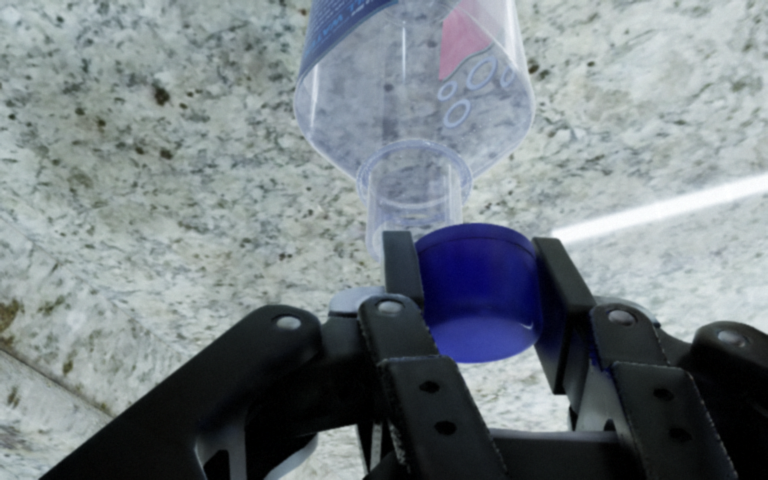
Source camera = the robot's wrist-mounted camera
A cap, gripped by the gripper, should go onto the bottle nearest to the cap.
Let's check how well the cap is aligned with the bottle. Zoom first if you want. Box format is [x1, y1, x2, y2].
[250, 90, 620, 460]
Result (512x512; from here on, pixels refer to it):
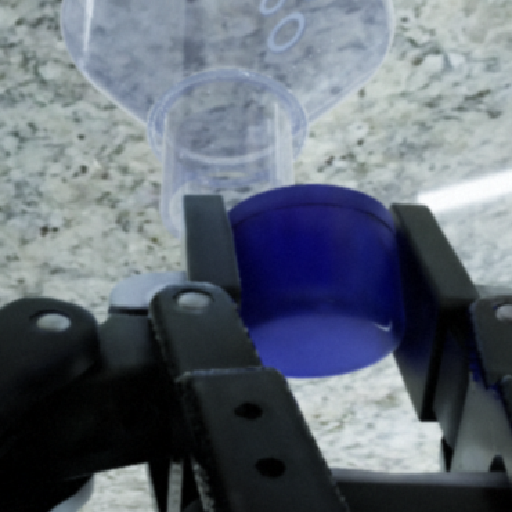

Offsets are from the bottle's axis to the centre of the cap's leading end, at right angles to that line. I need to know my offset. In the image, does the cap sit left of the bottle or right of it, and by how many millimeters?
Right of it, 13.5 mm

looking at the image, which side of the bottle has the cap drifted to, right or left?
right

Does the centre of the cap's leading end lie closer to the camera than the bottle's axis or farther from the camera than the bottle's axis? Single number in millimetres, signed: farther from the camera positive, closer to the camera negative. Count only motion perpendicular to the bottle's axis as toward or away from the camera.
-2.3

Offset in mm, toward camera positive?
2.3 mm

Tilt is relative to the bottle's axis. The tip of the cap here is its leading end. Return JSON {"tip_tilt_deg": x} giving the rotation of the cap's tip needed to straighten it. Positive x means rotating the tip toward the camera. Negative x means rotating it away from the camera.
{"tip_tilt_deg": -8}
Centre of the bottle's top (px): [227, 211]
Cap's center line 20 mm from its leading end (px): [312, 336]
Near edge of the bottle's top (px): [223, 163]
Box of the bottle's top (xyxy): [160, 164, 296, 253]
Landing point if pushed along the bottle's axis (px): [301, 200]
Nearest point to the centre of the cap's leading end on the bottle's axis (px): [228, 244]
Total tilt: 8 degrees
